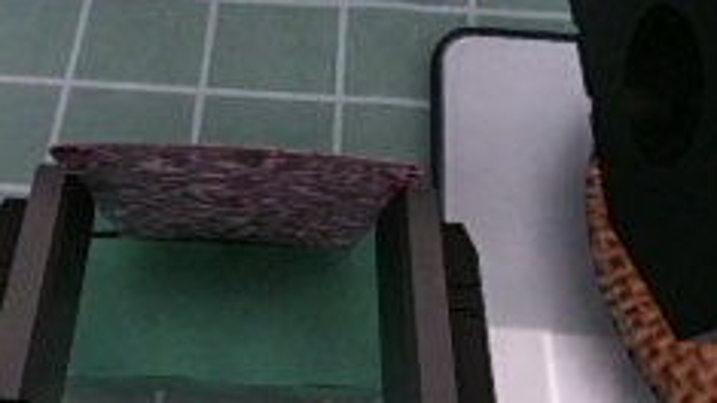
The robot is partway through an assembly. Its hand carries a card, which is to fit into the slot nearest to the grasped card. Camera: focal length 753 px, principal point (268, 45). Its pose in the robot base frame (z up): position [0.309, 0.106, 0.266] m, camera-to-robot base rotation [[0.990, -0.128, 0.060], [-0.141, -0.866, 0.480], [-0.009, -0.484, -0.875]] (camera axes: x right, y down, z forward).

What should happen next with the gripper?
Tilt the card's top 6.3 deg further from the camera, pivoting on its leading end. Move the card 10 mm to the left and 6 mm further from the camera. Then slide it straight in.
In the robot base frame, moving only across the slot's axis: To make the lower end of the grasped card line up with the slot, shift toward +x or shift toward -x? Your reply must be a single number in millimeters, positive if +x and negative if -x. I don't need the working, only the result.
-11
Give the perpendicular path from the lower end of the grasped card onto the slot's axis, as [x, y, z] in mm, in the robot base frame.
[-11.3, 4.5, 0.0]
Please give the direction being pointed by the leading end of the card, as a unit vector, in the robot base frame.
[-0.03, 0.10, -0.99]
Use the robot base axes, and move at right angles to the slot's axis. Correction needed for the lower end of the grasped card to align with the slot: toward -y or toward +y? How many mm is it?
5 mm +y
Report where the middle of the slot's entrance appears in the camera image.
(191, 235)
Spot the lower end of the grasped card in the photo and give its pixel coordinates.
(236, 242)
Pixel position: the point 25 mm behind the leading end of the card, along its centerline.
(236, 224)
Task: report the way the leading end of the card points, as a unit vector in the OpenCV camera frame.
[-0.04, 0.39, 0.92]
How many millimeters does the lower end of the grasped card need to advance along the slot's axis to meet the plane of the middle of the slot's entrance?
Hard to tell at this size: probably 0 to 15 mm. A closer look would settle it.
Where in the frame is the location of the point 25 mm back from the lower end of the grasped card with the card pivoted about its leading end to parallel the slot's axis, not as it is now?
(231, 213)
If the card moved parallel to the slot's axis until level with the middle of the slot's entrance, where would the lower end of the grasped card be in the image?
(237, 247)
